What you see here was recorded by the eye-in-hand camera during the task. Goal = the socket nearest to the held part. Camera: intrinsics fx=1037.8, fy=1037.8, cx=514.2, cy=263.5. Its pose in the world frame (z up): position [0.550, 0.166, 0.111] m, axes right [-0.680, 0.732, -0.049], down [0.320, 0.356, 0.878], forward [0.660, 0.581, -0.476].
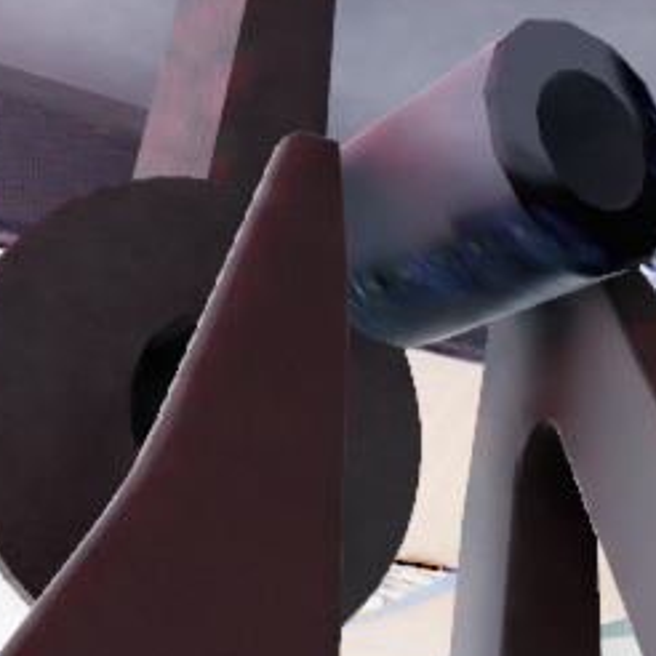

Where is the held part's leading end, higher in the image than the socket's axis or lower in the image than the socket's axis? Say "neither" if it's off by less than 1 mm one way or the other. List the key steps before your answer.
Leading end at (390, 244), socket at (226, 409)
Gap along the axis ≈ 31.1 mm
Pushed straight in, it lands at (193, 353)
Its miss has a component of 64.3 px toward the top of the picture
Scale that way ≈ 10.55 px/mm
Offset = 64.3 / 10.55 = 6.1 mm
Answer: Higher
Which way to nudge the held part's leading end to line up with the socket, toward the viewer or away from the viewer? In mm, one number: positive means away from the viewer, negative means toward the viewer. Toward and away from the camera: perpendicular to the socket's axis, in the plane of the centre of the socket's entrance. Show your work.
Leading end at (390, 244), socket at (226, 409)
Gap along the axis ≈ 31.1 mm
Pushed straight in, it lands at (193, 353)
Its miss has a component of 4.1 px toward the viewer
Scale that way ≈ 9.45 px/mm
Offset = 4.1 / 9.45 = 0.4 mm
Answer: 0.4
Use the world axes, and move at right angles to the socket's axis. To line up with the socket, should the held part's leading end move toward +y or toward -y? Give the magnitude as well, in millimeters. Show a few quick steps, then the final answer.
Move toward the bottom of the picture ≈ 6.1 mm, along [0.00, 0.66, 0.75]
Move away from the viewer ≈ 0.4 mm, along [0.00, 0.75, -0.66]
y: 6.1 × 0.66 + 0.4 × 0.75 = 4.3 mm
Answer: +y, 4.3 mm
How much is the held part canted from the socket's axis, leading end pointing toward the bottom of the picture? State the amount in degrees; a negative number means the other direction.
0
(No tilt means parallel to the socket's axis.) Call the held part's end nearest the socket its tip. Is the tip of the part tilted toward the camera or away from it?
away
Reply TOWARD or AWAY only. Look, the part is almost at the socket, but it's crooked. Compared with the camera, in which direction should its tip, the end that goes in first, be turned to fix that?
TOWARD
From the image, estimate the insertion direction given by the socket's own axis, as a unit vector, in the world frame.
[1.00, 0.00, 0.00]
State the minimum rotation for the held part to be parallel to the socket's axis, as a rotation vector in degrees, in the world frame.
[0, -3, -3]
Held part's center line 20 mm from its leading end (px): (571, 145)
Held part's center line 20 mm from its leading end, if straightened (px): (584, 137)
